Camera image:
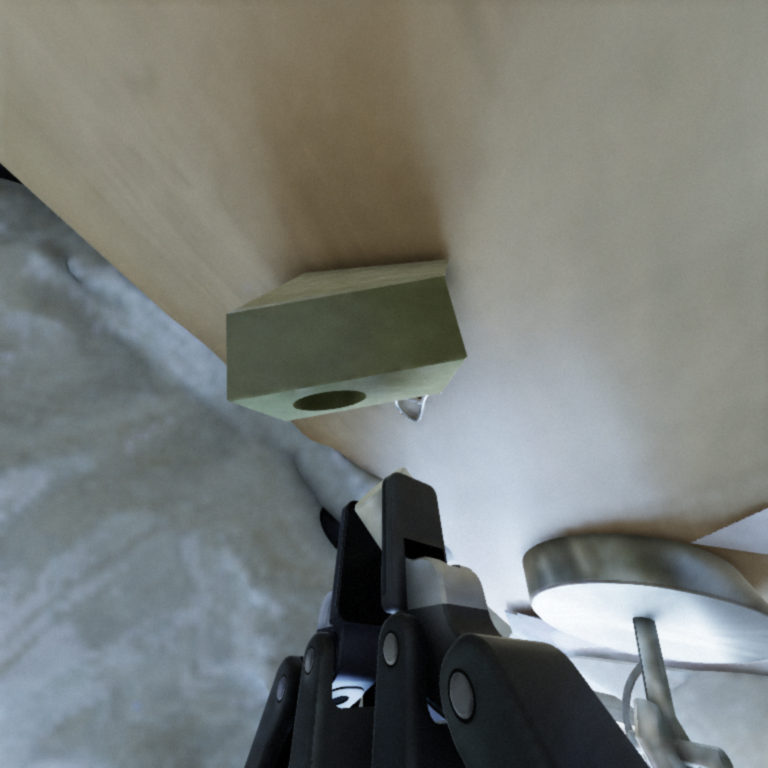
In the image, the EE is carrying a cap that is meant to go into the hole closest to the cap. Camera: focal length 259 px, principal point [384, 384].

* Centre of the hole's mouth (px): [330, 401]
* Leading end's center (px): [379, 486]
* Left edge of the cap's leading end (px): [353, 507]
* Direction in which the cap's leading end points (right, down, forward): [-0.60, -0.77, 0.20]
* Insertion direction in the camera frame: [-0.18, -0.94, 0.28]
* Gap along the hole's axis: 38.3 mm
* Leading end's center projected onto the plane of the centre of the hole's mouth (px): [364, 396]
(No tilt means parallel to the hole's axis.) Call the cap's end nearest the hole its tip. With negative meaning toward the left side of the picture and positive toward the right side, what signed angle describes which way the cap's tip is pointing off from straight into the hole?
-26.9°
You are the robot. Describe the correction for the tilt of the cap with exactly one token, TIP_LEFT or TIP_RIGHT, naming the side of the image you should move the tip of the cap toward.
TIP_RIGHT
